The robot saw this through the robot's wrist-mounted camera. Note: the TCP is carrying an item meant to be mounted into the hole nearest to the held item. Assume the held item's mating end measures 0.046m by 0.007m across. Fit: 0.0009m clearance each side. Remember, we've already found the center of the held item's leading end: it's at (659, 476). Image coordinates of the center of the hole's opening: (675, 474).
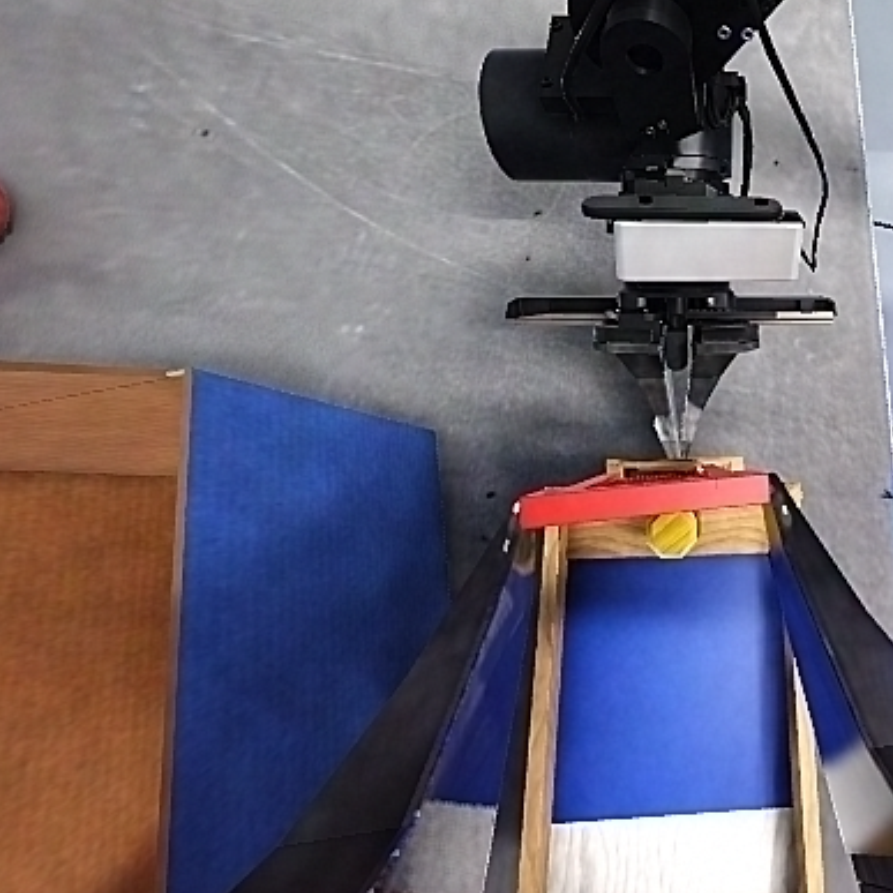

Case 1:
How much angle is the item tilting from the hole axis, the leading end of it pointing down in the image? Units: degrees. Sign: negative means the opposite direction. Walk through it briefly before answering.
Leading end at (659, 476)
50 mm back along its center line: (655, 484)
If it were straight, that would be at (652, 471)
The difference has a component of 13.5 px down in the image
At about 3.1 px/mm, that's 13.5 / 3.1 = 4.4 mm
Its top leans asin(4.4 / 50) = 5° that way, so its leading end points up in the image
=> -5
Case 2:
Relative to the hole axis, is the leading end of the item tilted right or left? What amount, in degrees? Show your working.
Leading end at (659, 476)
50 mm back along its center line: (655, 484)
If it were straight, that would be at (652, 471)
The difference has a component of 3.5 px right
At about 3.01 px/mm, that's 3.5 / 3.01 = 1.2 mm
Its top leans asin(1.2 / 50) = 1° that way, so its leading end points left
=> 1° left
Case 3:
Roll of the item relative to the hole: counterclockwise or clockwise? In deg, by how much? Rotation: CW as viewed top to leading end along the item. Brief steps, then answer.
Across its leading end, its midline runs from (608, 481) to (710, 472)
Matched to the hole, that would run from (608, 478) to (710, 475)
So it's rolled about 4° counterclockwise
=> 4° counterclockwise
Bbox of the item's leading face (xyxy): [608, 466, 710, 487]
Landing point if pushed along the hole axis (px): (660, 477)
